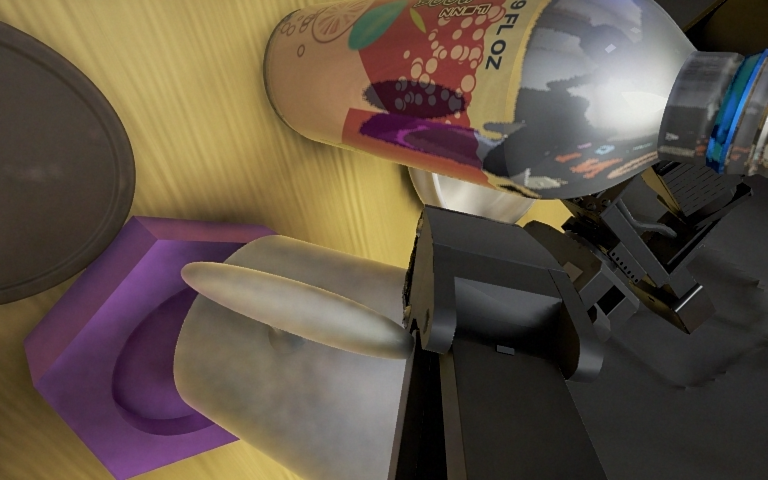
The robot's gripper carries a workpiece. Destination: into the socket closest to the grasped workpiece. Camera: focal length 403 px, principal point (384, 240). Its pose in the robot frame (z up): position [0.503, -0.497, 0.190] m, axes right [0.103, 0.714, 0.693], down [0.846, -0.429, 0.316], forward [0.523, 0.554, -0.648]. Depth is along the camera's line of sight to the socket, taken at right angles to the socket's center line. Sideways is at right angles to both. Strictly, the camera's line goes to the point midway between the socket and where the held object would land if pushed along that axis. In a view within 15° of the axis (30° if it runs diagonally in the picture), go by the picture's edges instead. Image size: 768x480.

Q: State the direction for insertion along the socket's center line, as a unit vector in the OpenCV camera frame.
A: [-0.69, -0.32, 0.65]
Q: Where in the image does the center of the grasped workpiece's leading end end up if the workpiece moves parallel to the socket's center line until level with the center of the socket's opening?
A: (233, 303)
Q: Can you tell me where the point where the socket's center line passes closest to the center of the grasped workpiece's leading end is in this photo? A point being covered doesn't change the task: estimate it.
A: (229, 372)
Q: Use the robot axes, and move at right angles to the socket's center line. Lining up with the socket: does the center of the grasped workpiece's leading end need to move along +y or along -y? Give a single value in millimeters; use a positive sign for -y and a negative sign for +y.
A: 16
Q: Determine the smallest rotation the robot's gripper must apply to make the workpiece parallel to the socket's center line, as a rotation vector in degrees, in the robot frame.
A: [19, -9, 0]
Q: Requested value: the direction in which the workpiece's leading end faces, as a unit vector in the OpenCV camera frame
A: [-0.89, -0.29, 0.34]
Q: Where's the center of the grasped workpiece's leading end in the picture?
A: (249, 318)
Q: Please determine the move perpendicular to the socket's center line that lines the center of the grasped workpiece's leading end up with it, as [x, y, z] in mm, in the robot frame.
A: [20.3, -16.0, 0.0]
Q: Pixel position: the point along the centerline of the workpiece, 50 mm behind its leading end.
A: (349, 364)
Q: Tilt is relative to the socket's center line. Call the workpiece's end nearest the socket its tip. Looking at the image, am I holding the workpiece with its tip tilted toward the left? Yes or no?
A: Yes
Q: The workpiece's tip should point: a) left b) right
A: b
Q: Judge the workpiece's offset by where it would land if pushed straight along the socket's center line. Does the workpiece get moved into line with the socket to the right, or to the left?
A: left
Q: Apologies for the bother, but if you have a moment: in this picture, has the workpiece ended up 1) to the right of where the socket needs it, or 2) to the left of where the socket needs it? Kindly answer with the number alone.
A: 1
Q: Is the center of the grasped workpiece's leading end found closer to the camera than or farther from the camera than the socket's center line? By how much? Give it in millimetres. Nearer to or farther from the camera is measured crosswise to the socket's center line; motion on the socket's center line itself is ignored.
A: Closer, 16 mm
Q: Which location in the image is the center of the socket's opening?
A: (214, 355)
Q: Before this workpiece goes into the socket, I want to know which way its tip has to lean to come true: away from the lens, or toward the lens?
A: Away from the lens
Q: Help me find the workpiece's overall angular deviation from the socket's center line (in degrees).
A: 21 deg
